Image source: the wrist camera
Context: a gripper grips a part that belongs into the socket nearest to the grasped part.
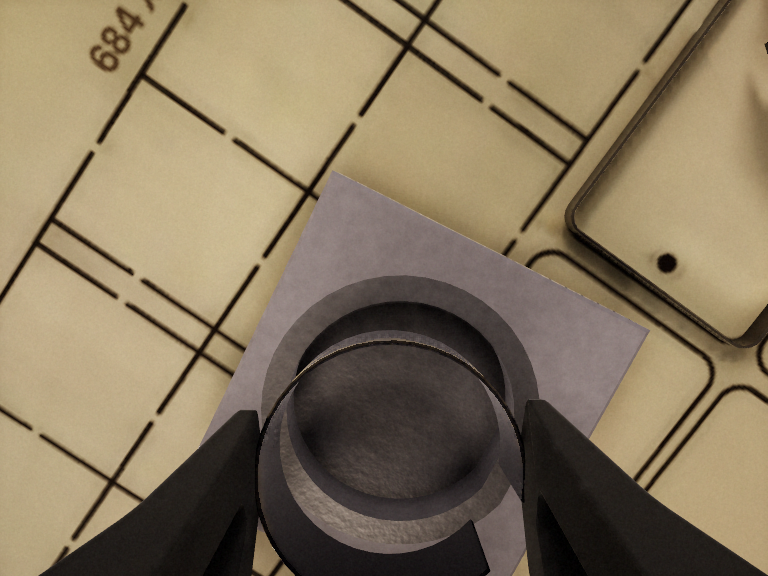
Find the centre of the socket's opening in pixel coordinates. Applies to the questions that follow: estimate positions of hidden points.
(400, 413)
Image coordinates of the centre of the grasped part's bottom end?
(389, 444)
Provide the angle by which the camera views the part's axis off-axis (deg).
13°
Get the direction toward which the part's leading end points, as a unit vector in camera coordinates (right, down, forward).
[0.00, -0.01, 1.00]
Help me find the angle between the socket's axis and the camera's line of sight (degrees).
18°
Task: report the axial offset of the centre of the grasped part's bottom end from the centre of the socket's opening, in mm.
10.0 mm
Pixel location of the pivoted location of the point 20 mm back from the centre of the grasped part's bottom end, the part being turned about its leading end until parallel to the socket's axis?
(390, 487)
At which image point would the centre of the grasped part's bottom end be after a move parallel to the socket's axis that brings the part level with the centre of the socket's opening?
(389, 426)
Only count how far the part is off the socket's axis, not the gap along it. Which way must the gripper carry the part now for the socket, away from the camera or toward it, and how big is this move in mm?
Toward the camera, 2.7 mm.
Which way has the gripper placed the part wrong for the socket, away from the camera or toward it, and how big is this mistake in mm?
Away from the camera, 2.7 mm.
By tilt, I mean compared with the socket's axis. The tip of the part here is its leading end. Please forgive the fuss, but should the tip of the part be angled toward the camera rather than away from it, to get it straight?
Yes
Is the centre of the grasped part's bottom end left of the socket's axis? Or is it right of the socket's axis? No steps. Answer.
Left
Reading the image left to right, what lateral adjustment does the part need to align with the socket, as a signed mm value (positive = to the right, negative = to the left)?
+2.2 mm
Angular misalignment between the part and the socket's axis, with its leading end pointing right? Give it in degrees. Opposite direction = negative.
0
